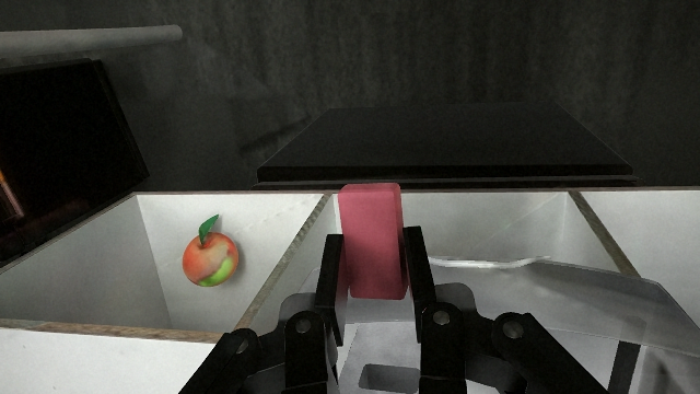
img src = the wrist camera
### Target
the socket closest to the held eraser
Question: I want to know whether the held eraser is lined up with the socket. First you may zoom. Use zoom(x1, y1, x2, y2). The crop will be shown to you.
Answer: zoom(230, 114, 510, 394)
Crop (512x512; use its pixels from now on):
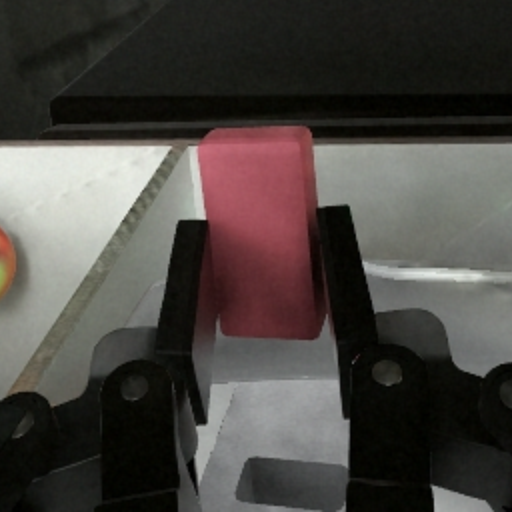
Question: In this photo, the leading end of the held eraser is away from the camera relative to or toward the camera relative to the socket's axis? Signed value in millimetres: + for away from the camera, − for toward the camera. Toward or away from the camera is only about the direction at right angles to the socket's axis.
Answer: 6.6
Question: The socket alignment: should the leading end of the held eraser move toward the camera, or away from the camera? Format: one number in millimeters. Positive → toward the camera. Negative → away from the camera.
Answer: 6.6
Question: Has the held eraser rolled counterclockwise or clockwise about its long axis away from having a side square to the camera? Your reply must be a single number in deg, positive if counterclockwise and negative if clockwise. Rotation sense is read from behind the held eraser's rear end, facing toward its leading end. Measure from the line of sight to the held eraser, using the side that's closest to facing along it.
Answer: -16
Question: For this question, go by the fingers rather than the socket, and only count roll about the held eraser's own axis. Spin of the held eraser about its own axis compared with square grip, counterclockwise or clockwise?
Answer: clockwise
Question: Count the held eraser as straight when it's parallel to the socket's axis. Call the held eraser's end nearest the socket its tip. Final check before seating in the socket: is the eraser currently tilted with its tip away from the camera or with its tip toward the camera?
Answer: It is tilted with its tip 4° toward the camera.
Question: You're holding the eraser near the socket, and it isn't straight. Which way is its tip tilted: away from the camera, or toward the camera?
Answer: toward
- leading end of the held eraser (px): (274, 328)
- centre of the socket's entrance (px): (292, 483)
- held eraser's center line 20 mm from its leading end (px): (265, 242)
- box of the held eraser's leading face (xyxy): [219, 313, 328, 344]
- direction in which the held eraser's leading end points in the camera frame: [0.12, 0.95, 0.29]
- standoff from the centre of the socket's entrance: 36.5 mm
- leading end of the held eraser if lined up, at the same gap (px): (278, 345)
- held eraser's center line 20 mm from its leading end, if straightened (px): (266, 245)
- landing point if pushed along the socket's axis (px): (288, 462)
